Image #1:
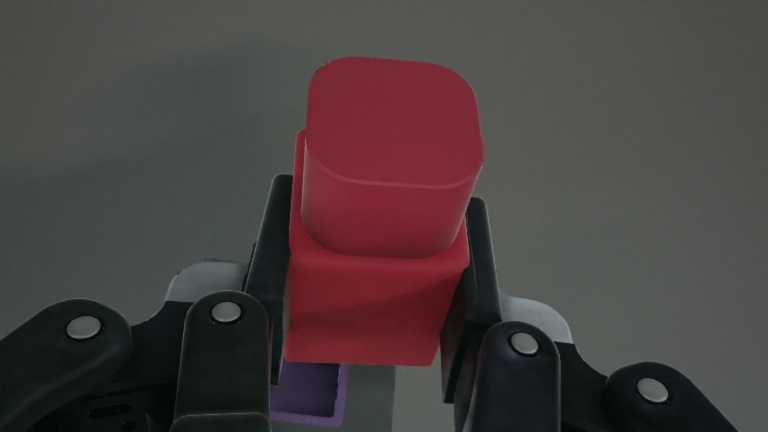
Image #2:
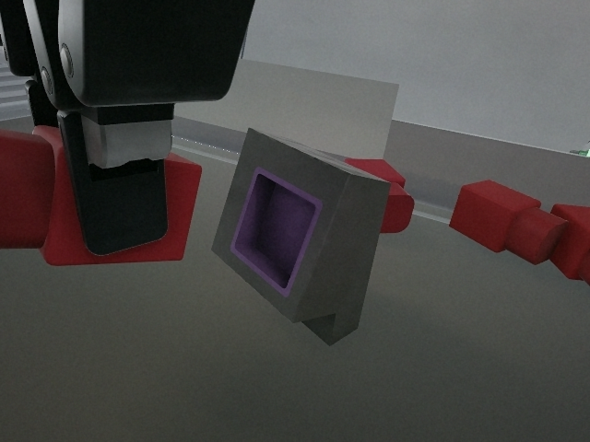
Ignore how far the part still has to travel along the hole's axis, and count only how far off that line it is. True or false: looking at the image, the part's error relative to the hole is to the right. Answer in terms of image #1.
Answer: True

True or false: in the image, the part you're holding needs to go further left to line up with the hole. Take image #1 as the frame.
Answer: True

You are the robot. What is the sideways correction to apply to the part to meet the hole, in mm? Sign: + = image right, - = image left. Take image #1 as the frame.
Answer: -18 mm

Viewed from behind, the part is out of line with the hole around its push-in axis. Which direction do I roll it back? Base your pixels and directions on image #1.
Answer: Clockwise

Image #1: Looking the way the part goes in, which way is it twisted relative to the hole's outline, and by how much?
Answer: Counterclockwise, 5°

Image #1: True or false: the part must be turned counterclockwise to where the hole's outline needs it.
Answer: False

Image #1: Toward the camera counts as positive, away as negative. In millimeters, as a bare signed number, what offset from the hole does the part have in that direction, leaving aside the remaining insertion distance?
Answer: 2

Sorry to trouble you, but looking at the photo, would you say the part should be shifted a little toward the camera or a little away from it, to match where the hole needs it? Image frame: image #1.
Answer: away

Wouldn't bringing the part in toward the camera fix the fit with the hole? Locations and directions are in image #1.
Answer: No

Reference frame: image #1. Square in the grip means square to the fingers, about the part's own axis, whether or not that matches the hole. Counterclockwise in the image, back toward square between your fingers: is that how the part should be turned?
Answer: No

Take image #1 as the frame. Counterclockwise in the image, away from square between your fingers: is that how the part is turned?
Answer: Yes

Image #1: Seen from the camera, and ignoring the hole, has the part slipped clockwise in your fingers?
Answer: No
